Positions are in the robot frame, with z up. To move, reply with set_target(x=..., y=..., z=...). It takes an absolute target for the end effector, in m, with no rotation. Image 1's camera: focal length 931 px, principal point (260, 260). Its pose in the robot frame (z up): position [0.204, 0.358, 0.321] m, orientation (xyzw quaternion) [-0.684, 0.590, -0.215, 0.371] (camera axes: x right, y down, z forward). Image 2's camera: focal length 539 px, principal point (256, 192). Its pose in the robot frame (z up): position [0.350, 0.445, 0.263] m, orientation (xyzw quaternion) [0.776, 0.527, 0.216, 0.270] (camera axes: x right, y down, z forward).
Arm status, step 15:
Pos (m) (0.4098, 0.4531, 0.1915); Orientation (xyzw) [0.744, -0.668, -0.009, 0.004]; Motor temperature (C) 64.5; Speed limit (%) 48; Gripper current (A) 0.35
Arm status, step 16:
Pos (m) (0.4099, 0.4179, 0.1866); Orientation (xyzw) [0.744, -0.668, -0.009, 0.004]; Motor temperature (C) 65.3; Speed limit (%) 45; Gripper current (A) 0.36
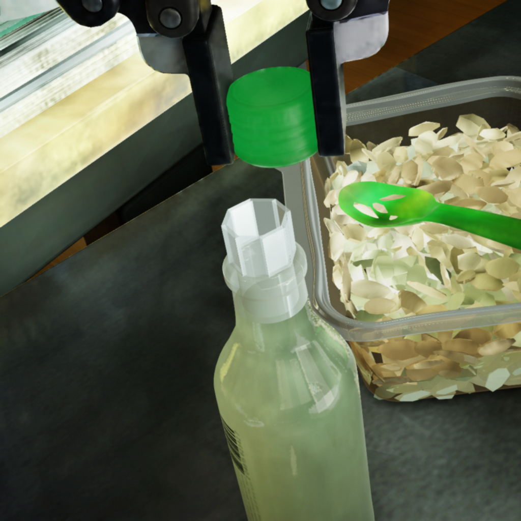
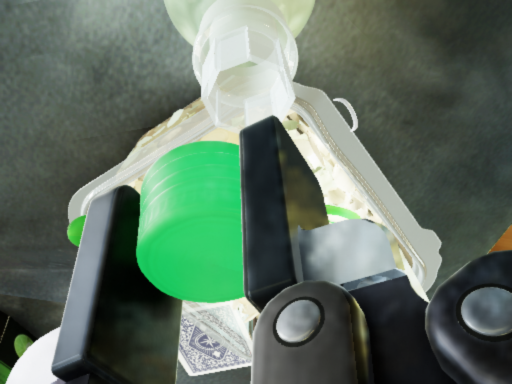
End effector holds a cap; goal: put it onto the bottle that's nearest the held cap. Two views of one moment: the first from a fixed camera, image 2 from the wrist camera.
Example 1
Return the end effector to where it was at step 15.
set_target(x=0.4098, y=0.4531, z=0.1915)
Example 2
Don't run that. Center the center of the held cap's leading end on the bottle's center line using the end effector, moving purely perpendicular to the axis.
set_target(x=0.4071, y=0.4277, z=0.1866)
